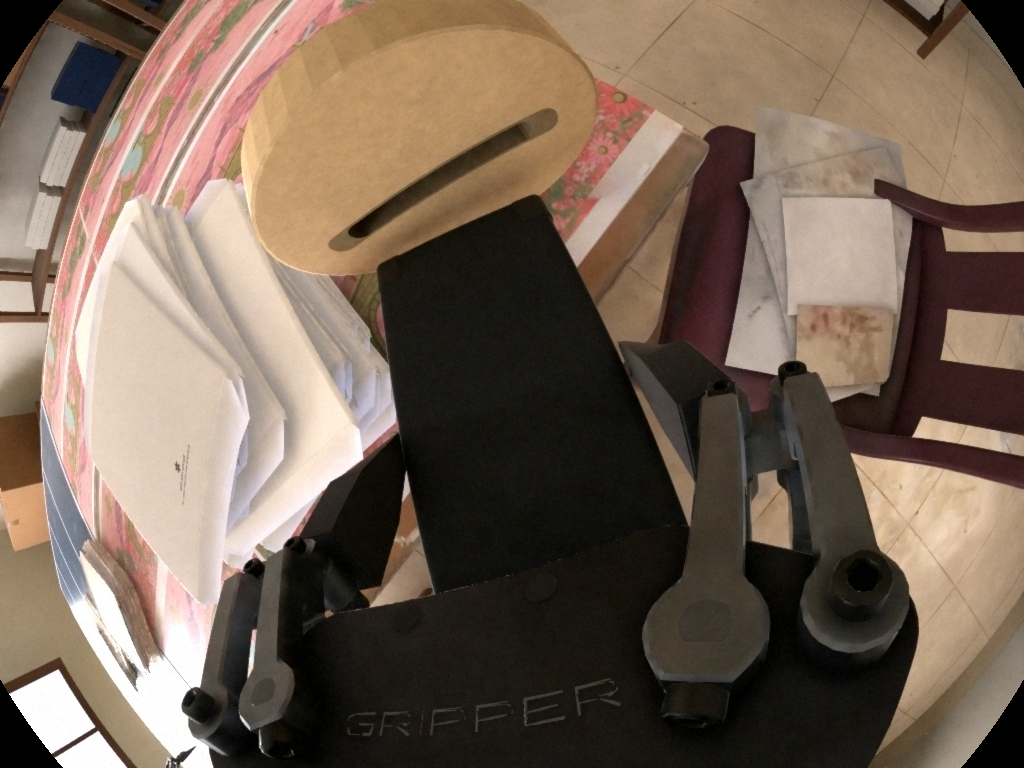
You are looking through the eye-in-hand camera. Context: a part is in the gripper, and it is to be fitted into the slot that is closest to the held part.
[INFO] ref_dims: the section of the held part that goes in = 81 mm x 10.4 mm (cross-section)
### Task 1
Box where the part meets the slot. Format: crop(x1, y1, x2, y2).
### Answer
crop(150, 80, 770, 700)
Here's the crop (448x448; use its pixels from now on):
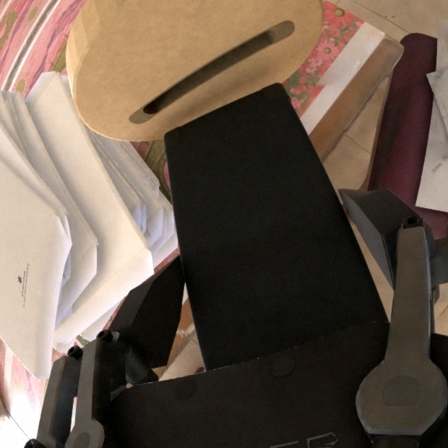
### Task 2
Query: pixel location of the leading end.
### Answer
(221, 109)
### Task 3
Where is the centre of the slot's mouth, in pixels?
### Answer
(207, 72)
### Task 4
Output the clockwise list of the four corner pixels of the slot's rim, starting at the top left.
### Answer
(139, 110), (274, 27), (279, 39), (152, 116)
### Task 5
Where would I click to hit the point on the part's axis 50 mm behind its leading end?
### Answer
(239, 171)
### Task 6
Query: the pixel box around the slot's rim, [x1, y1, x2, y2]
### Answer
[139, 27, 279, 116]
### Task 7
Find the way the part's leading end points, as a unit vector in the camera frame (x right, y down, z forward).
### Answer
[-0.27, -0.86, 0.43]
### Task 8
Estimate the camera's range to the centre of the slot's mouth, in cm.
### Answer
16.2 cm
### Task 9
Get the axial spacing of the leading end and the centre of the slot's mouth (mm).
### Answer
9 mm
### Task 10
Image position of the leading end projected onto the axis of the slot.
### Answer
(213, 85)
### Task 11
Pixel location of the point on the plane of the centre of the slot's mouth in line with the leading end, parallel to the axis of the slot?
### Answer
(215, 97)
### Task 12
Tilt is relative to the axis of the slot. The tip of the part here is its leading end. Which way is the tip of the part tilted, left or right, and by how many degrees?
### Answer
Right, 6 degrees
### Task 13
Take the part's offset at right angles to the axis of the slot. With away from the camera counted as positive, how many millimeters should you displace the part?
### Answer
-31 mm
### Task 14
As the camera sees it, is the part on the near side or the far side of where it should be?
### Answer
the far side
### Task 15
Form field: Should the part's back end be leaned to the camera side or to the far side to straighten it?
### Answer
The back end should be leaned 24° to the far side.
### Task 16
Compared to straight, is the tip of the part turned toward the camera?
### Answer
No
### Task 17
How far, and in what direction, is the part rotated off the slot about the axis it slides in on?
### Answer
6 degrees clockwise
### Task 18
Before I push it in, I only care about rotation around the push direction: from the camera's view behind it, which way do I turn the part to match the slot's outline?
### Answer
Counterclockwise
